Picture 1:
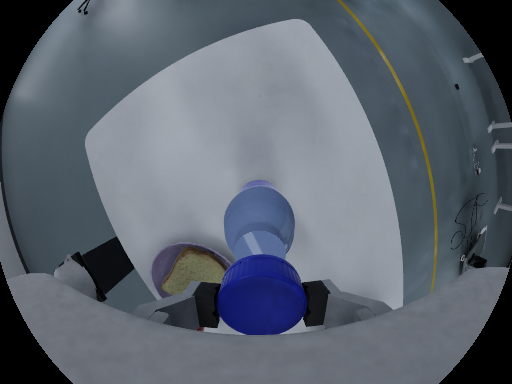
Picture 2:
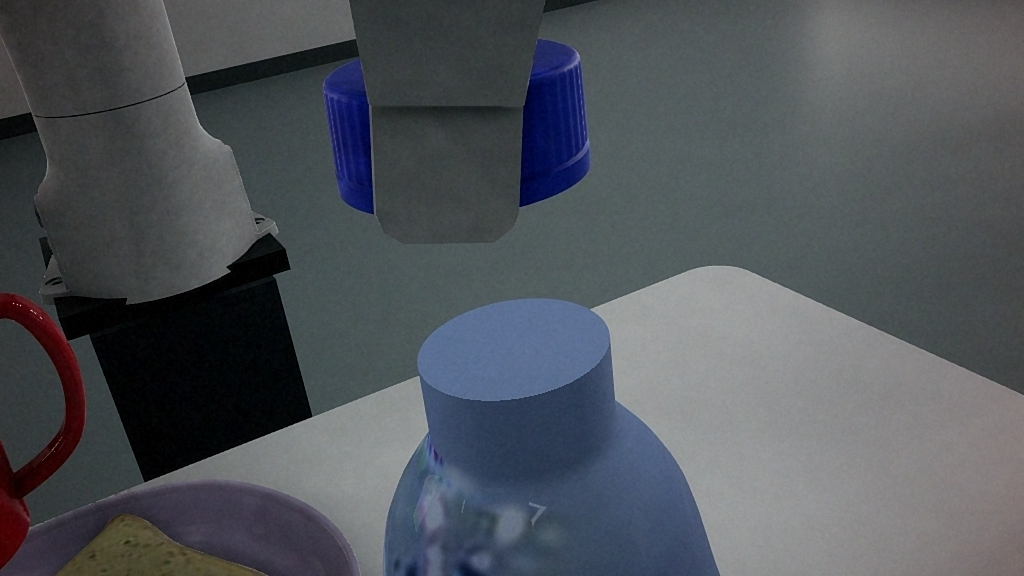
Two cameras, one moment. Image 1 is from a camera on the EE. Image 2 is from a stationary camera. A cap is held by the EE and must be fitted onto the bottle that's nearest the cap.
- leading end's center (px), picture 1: (261, 288)
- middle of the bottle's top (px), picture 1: (260, 254)
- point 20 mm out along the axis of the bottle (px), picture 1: (261, 270)
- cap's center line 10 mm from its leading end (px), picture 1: (261, 300)
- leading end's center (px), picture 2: (464, 173)
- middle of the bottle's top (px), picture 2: (513, 344)
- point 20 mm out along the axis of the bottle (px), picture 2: (498, 240)
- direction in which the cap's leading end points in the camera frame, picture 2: [0.09, 0.90, 0.43]
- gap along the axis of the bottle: 32.3 mm
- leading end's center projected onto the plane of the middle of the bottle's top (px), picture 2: (492, 347)
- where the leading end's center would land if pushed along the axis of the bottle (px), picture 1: (260, 259)
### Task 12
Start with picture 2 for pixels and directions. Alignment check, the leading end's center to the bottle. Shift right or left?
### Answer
right
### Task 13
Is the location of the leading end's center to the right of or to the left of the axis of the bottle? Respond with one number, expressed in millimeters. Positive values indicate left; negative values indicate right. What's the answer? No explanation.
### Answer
3.8
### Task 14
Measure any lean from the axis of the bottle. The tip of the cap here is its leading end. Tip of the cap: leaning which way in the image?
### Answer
Left
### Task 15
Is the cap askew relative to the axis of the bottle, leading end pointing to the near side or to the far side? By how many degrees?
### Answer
1° to the near side
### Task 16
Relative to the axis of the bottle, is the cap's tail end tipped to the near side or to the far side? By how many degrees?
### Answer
1° to the far side
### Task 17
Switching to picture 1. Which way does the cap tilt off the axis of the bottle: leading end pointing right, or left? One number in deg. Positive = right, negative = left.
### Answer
1
